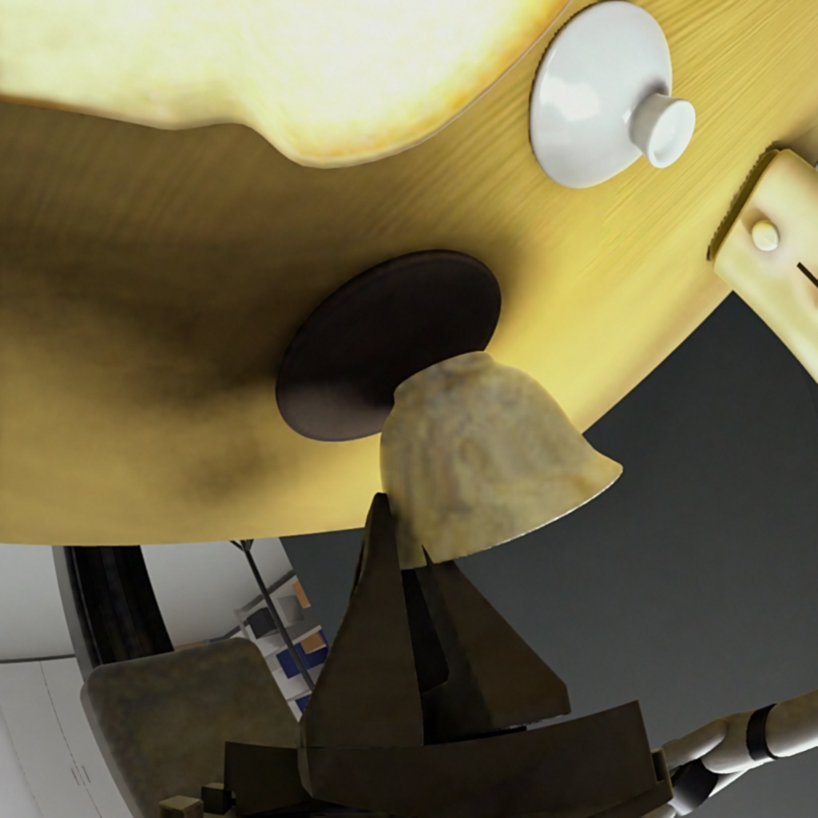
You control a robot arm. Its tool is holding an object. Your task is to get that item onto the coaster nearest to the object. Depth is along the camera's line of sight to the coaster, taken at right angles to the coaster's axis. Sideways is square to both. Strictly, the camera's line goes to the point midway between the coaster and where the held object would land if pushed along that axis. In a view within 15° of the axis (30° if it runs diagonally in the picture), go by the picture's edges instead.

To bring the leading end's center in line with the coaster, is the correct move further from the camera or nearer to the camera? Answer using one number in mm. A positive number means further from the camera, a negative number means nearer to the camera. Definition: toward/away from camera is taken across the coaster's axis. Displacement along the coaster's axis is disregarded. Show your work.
Leading end at [442, 374], coaster at [400, 363]
Gap along the axis ≈ 19.7 mm
Pushed straight on, it lands at [413, 337]
Its miss has a component of 12.9 px nearer to the camera
Scale that way ≈ 1.43 px/mm
Offset = 12.9 / 1.43 = 9.0 mm
Answer: +9.0
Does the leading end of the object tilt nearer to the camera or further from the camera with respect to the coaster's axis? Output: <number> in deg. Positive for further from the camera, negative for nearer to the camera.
-15
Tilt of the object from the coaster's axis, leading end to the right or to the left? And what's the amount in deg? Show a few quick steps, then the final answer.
Leading end at [442, 374]
50 mm back along its center line: [497, 510]
If it were straight, that would be at [529, 492]
The difference has a component of 36.9 px to the left
At about 3.12 px/mm, that's 36.9 / 3.12 = 11.8 mm
Its tail end leans asin(11.8 / 50) = 14° that way, so its leading end points to the right
Answer: 14 degrees right
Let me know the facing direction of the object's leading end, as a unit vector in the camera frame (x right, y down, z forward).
[-0.36, -0.92, 0.17]
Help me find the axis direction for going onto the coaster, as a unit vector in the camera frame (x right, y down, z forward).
[-0.50, -0.75, 0.44]
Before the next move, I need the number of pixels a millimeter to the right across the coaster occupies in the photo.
2.6
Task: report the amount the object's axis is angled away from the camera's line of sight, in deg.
78
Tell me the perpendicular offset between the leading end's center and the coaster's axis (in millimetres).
13.6
